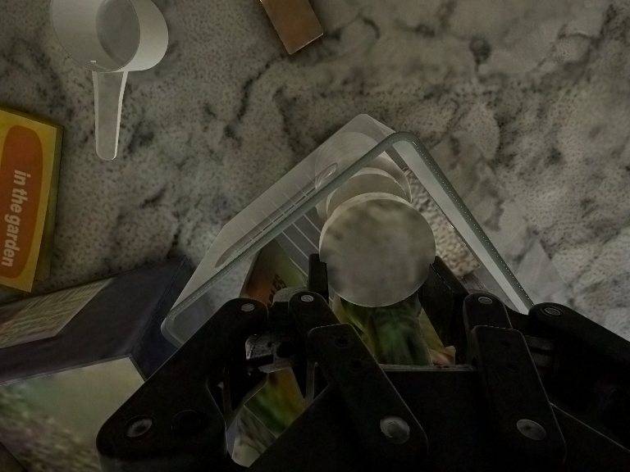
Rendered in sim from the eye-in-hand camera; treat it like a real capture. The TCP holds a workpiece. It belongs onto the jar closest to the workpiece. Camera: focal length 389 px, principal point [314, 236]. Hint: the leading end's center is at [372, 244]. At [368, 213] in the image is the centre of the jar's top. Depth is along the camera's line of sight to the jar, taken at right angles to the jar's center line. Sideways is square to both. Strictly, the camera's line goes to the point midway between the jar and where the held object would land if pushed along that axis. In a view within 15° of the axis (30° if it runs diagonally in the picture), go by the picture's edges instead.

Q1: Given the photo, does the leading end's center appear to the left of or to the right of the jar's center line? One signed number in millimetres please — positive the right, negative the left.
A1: -3.0

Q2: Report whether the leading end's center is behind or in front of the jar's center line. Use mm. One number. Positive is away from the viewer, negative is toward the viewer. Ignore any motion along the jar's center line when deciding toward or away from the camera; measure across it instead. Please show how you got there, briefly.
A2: Leading end at [372, 244], jar at [368, 213]
Gap along the axis ≈ 28.9 mm
Pushed straight on, it lands at [364, 220]
Its miss has a component of 5.0 px away from the viewer
Scale that way ≈ 1.86 px/mm
Offset = 5.0 / 1.86 = 2.7 mm
=> 2.7

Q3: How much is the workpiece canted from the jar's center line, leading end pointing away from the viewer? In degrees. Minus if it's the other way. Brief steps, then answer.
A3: If it were straight, the workpiece would be seen about 26° from end-on
It's seen about 21° from end-on
Its back end leans 26 - 21 = 5° toward the viewer, so its leading end points away from the viewer
=> 5

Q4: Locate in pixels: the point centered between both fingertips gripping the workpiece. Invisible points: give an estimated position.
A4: [370, 271]

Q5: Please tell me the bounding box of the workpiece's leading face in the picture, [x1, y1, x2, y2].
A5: [319, 192, 426, 292]

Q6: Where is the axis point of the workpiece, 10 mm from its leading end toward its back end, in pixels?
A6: [376, 252]

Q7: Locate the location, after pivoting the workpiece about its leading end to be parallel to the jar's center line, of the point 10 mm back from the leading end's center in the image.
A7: [376, 255]
